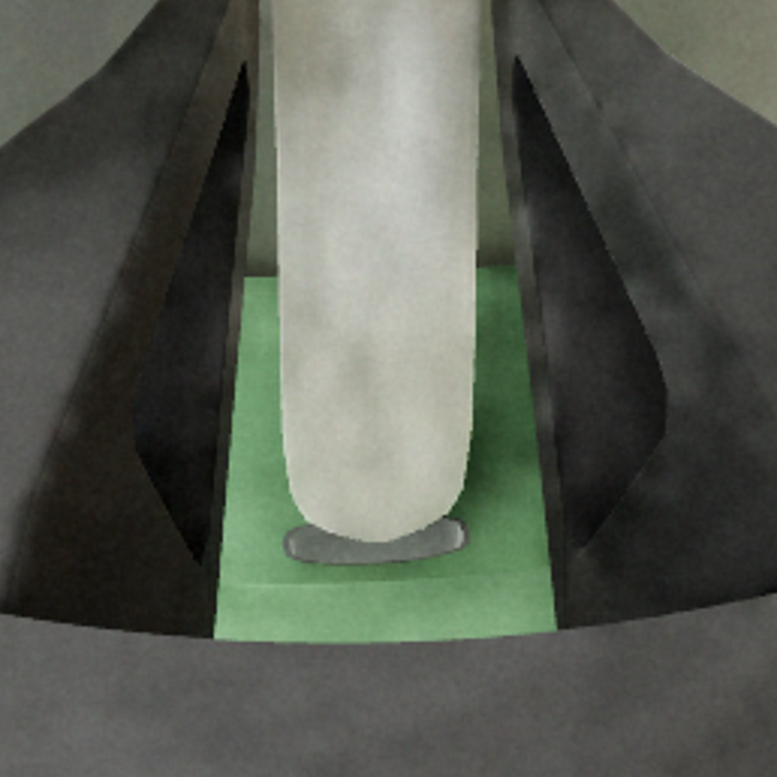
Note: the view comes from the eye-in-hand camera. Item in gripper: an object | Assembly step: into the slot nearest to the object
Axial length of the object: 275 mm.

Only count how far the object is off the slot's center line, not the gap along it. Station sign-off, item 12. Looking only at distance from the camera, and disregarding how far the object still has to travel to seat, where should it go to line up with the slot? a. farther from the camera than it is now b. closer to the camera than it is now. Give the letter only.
b

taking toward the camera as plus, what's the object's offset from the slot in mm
-1.5 mm

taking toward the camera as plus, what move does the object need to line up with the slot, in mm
+1.5 mm
